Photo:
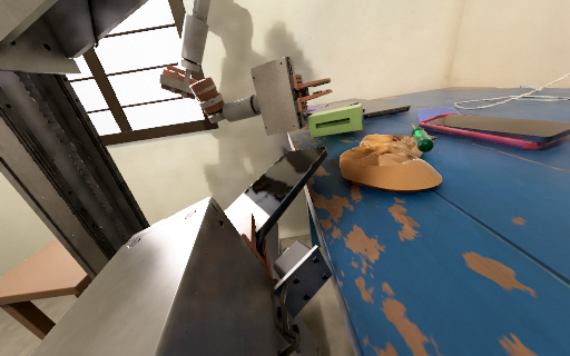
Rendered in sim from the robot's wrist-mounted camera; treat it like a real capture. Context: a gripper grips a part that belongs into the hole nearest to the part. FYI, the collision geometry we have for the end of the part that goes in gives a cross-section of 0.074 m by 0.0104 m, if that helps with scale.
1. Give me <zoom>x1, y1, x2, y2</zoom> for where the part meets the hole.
<zoom>230, 80, 400, 250</zoom>
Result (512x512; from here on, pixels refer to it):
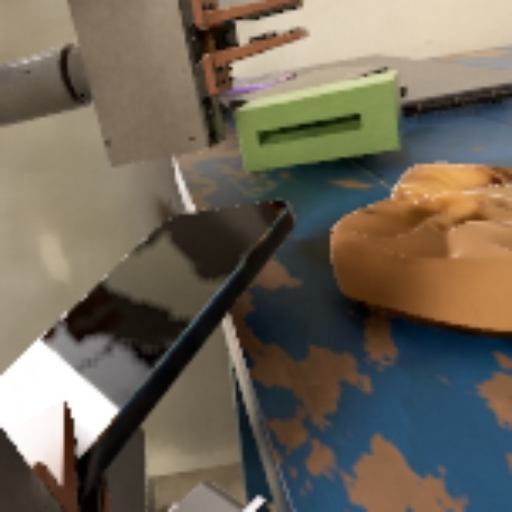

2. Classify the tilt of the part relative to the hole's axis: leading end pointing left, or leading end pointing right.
Right

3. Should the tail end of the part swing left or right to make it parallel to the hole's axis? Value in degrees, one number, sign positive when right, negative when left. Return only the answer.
10

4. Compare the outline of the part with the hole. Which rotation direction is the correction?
Clockwise

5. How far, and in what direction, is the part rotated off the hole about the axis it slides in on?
6 degrees counterclockwise

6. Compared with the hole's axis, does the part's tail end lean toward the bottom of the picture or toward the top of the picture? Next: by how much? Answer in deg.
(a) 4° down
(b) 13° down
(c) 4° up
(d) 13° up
b

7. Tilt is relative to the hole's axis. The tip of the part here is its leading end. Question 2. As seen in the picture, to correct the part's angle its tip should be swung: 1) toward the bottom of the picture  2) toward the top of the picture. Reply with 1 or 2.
1

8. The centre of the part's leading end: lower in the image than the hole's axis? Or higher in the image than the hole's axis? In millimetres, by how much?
Hard to tell from this view: probably between 2.0 mm higher and 9.0 mm lower. I'd look again from closer, or from another side.

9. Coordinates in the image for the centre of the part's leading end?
(232, 215)

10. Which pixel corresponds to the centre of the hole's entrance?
(307, 130)

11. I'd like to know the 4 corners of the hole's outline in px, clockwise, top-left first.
(256, 132), (360, 113), (362, 128), (259, 146)

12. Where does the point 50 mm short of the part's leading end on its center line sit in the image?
(178, 274)

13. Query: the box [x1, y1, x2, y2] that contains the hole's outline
[256, 113, 362, 146]

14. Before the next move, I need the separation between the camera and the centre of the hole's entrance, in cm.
45.8 cm

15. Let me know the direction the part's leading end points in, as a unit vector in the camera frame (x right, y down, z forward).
[0.54, -0.59, 0.61]

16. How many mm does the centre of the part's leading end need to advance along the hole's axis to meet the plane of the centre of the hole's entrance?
Unclear from this far: probably 152 to 198 mm. A closer look would help.

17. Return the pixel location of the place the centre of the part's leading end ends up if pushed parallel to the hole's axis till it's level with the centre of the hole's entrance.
(307, 130)
